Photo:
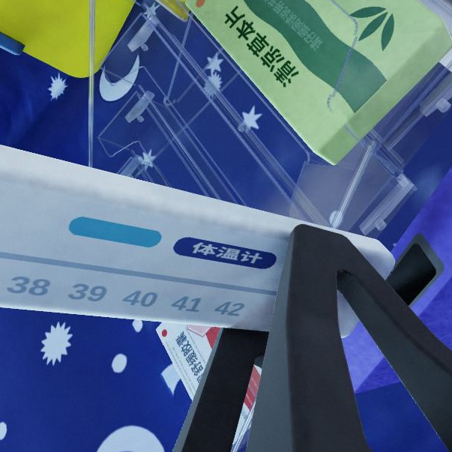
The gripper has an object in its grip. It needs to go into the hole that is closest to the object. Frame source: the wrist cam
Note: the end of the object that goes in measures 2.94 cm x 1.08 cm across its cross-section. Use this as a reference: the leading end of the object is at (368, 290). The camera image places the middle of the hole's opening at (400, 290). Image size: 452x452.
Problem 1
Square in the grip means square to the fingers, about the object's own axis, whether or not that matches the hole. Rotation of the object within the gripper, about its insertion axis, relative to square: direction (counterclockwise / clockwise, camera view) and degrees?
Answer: counterclockwise, 19°

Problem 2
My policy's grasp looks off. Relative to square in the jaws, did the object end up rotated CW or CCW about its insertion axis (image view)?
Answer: CCW

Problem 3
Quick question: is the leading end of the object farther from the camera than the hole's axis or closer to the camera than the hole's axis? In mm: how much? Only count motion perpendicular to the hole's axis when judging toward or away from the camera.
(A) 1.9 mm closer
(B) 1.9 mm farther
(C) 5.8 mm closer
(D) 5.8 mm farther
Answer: B

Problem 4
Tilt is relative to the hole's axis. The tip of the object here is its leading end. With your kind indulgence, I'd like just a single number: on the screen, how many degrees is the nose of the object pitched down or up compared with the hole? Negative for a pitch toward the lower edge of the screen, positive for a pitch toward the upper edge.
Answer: -12°

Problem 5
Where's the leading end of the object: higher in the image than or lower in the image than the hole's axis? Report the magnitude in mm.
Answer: higher, 0.8 mm

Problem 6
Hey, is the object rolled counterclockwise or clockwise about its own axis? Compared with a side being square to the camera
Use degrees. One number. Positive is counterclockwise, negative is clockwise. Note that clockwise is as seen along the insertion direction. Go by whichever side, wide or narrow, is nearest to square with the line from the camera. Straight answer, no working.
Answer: -30

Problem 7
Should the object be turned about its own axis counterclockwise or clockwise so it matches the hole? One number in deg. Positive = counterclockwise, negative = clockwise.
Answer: -16

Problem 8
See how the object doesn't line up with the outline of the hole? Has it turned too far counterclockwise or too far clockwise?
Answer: counterclockwise
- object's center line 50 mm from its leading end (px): (201, 262)
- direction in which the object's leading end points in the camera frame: [0.78, 0.23, 0.58]
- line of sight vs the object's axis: 50°
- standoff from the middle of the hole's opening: 10.3 mm
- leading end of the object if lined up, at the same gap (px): (372, 293)
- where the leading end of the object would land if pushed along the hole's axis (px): (395, 287)
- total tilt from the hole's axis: 12°
